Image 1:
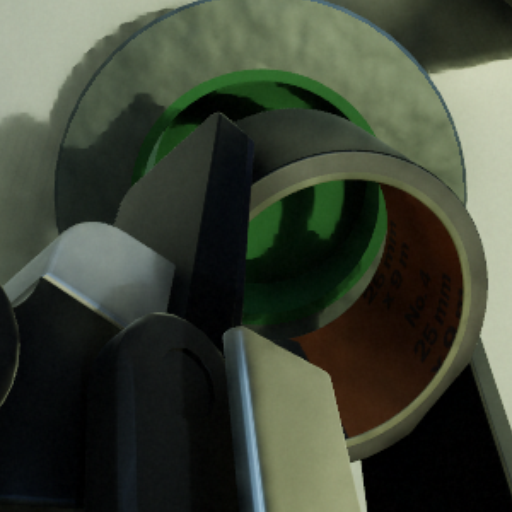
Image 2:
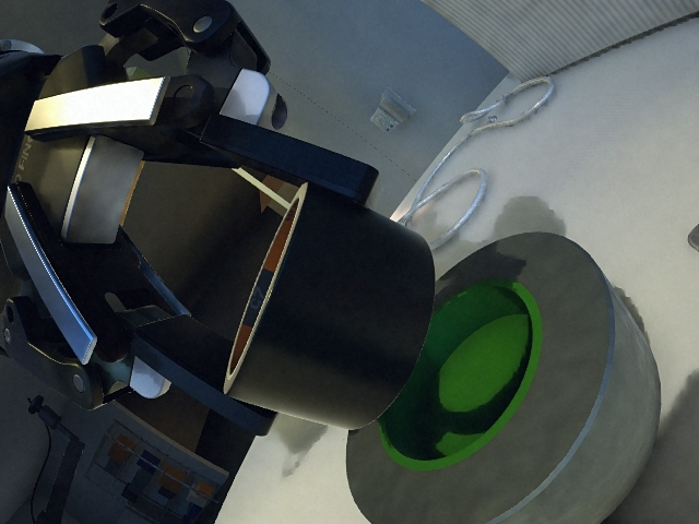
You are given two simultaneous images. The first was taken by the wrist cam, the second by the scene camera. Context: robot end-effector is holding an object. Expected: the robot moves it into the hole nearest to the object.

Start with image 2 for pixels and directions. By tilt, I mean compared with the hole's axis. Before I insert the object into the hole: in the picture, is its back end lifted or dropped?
Dropped
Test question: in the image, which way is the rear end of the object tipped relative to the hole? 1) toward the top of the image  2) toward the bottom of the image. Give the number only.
2
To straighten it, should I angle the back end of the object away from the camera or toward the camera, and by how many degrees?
Away from the camera, 4 degrees
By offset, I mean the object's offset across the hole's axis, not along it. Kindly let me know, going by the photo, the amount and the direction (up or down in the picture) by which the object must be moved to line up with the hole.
Up, 2.7 mm
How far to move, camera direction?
3.2 mm away from the camera.
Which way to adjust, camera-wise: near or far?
Far.
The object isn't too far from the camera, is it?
No, it isn't.
